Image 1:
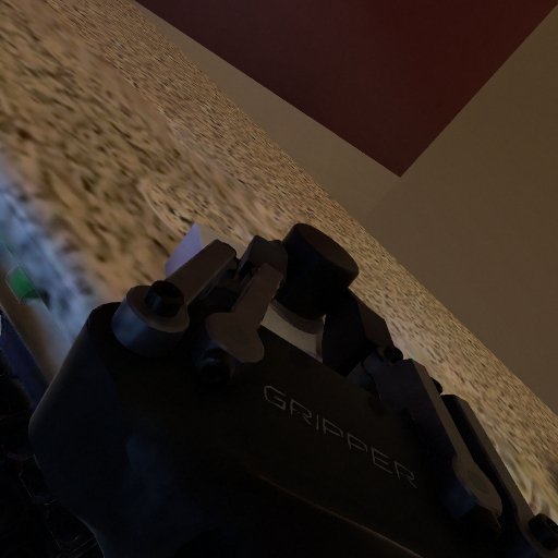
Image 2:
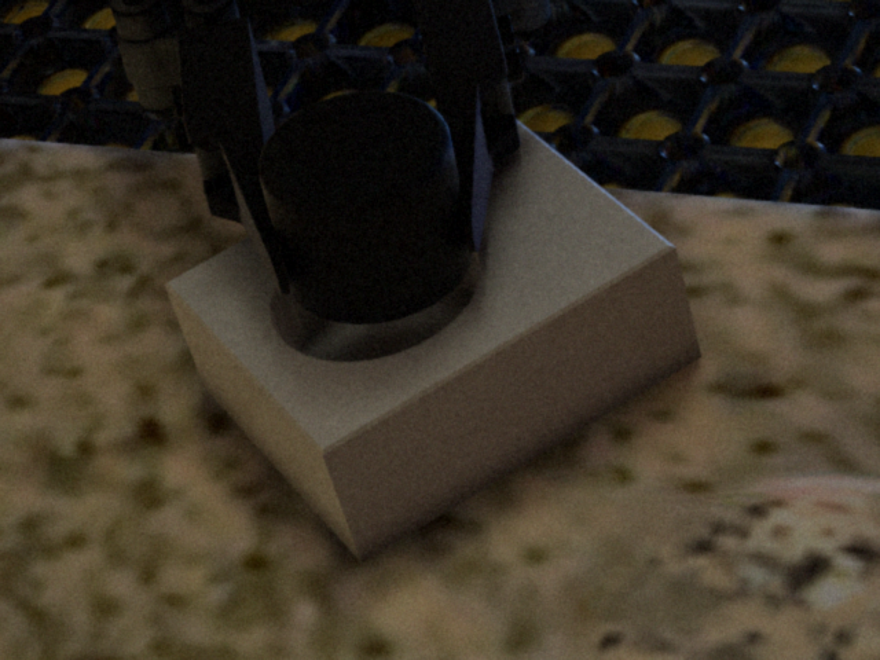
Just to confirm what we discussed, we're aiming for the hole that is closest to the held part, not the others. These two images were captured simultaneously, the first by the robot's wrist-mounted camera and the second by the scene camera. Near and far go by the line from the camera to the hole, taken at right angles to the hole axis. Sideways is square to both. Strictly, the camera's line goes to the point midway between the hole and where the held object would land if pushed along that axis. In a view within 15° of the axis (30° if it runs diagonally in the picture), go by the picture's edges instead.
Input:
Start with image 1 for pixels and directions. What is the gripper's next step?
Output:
Tilt the held part's top 3.6° right, pivoting on its lower end. Shift the held part 1.9 mm farther from the camera. Then slide it straight in.
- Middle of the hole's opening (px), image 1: (290, 301)
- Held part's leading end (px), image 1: (292, 293)
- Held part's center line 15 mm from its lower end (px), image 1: (314, 264)
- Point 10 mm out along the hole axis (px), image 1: (306, 283)
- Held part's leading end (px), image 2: (380, 261)
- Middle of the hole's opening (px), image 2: (374, 287)
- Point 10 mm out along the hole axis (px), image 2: (359, 241)
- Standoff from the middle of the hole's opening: 3.8 mm
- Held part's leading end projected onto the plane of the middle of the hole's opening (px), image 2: (385, 278)
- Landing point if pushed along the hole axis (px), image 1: (286, 299)
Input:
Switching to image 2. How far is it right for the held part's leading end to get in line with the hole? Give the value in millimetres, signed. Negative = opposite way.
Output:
-2.2
